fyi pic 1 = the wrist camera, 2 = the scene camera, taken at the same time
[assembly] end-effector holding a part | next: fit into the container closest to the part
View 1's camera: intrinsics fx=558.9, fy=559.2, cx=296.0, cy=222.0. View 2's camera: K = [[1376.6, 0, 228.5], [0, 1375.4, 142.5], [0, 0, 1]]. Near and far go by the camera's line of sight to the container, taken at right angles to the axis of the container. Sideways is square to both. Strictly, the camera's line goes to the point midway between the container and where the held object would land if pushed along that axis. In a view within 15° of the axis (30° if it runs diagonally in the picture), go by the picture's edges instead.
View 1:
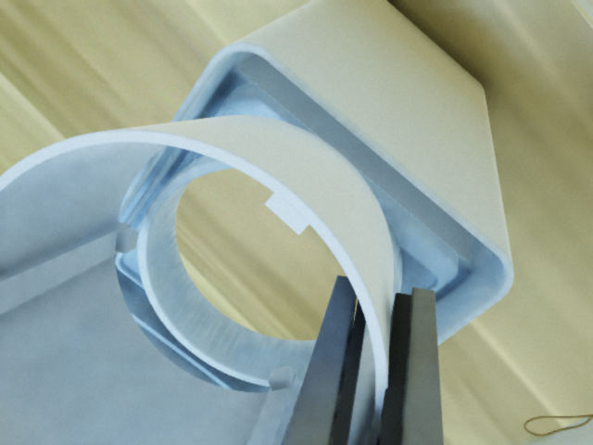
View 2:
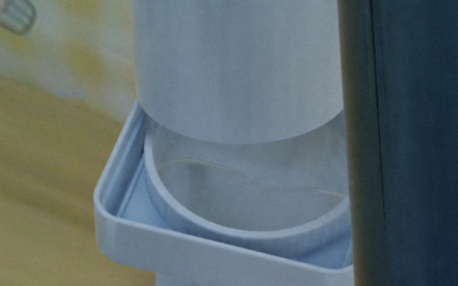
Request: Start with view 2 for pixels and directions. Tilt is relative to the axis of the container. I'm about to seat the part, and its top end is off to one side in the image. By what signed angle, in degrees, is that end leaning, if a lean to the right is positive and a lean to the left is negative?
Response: -2.9°
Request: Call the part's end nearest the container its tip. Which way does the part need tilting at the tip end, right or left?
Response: Left
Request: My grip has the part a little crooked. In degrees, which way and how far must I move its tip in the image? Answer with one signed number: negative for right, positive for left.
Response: 2.9°
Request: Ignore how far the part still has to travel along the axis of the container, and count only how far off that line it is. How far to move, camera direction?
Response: 12.4 mm toward the camera.
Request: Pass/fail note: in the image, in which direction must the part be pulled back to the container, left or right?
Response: Right
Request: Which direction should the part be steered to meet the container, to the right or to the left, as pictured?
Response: It should be steered to the right.
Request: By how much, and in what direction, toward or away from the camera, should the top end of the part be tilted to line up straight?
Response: 14.7° toward the camera
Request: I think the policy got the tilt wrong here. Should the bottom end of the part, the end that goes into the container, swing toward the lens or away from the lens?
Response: away
